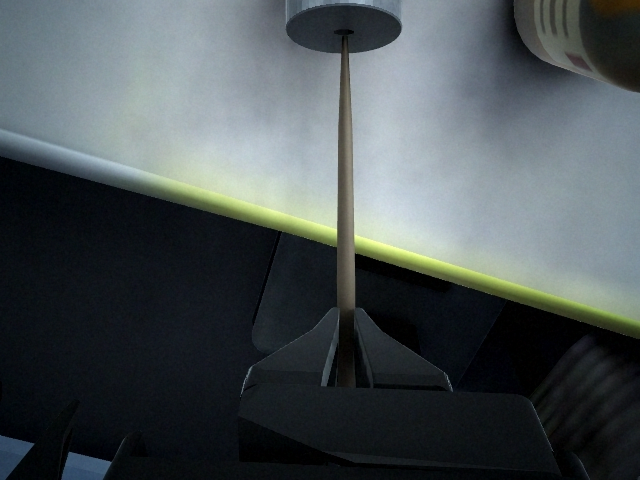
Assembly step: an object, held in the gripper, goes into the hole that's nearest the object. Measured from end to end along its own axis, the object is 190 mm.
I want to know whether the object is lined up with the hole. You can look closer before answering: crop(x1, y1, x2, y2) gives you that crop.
crop(280, 10, 400, 130)
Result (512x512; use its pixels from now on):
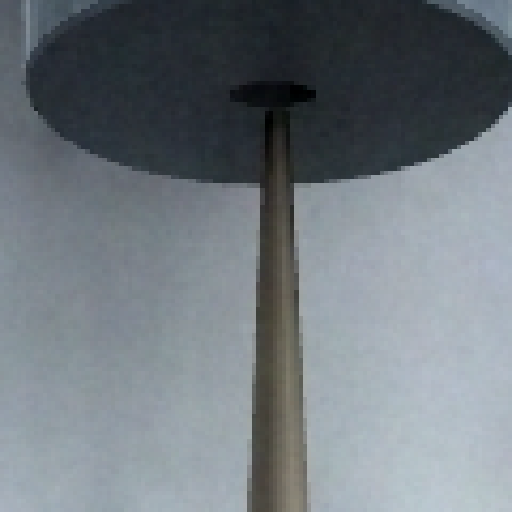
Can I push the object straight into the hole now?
Not yet. Tilt the object's tail end 5° closer to the camera, pivoting on its leading end. Shift the object 3 mm closer to the camera. Then push it straight in.
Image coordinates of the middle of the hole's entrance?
x=271, y=94
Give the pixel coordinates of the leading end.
x=276, y=114
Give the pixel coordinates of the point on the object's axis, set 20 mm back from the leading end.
x=277, y=339
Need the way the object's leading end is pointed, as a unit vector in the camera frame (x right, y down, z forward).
[-0.01, -1.00, -0.09]
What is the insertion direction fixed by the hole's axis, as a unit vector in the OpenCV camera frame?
[0.01, -1.00, 0.00]
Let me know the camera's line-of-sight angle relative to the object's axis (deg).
73
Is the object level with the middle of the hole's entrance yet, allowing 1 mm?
yes
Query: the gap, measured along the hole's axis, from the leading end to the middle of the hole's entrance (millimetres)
1
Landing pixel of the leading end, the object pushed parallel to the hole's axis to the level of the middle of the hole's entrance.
x=276, y=108
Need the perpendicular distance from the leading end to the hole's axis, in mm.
3
